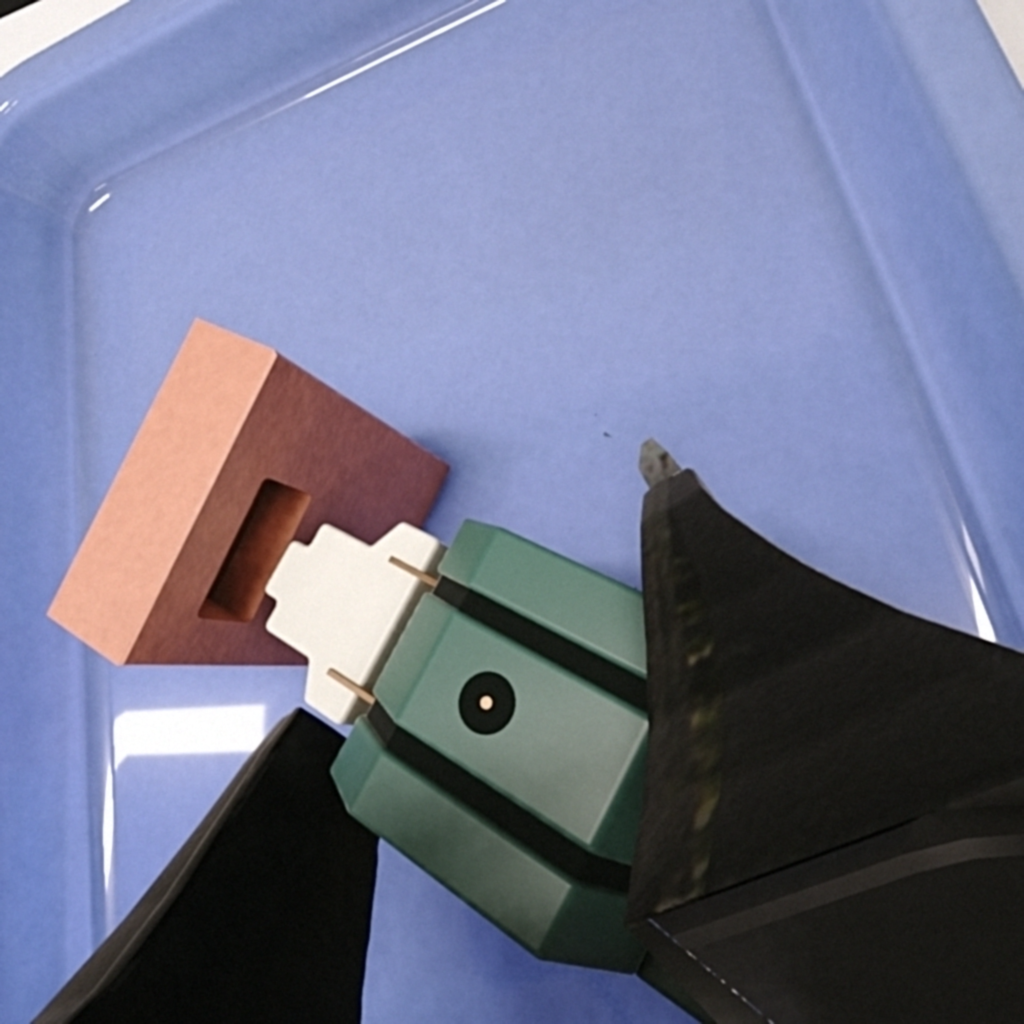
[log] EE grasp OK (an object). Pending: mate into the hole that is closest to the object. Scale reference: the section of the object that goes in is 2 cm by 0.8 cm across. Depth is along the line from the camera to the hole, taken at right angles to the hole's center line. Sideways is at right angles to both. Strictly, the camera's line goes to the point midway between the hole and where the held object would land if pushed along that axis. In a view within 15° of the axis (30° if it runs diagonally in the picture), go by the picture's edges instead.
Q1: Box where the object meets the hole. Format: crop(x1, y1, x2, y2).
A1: crop(120, 300, 690, 870)
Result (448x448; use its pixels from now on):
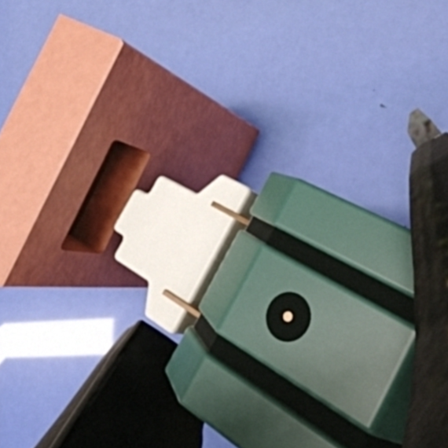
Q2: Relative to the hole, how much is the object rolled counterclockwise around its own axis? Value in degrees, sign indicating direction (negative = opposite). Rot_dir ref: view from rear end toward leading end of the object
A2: -5
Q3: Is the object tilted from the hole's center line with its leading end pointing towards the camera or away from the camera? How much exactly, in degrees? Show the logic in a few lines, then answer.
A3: Leading end at (134, 212)
50 mm back along its center line: (320, 321)
If it were straight, that would be at (327, 320)
The difference has a component of 5.2 px towards the camera
At about 1.31 px/mm, that's 5.2 / 1.31 = 4.0 mm
Its rear end leans asin(4.0 / 50) = 5° that way, so its leading end points away from the camera
Answer: Away, 5°
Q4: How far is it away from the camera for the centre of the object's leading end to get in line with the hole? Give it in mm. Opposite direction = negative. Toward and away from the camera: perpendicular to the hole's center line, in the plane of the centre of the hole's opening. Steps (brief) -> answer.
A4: Leading end at (134, 212), hole at (107, 198)
Gap along the axis ≈ 6.1 mm
Pushed straight in, it lands at (114, 201)
Its miss has a component of 7.1 px away from the camera
Scale that way ≈ 2.81 px/mm
Offset = 7.1 / 2.81 = 2.5 mm
Answer: -2.5
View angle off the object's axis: 50°
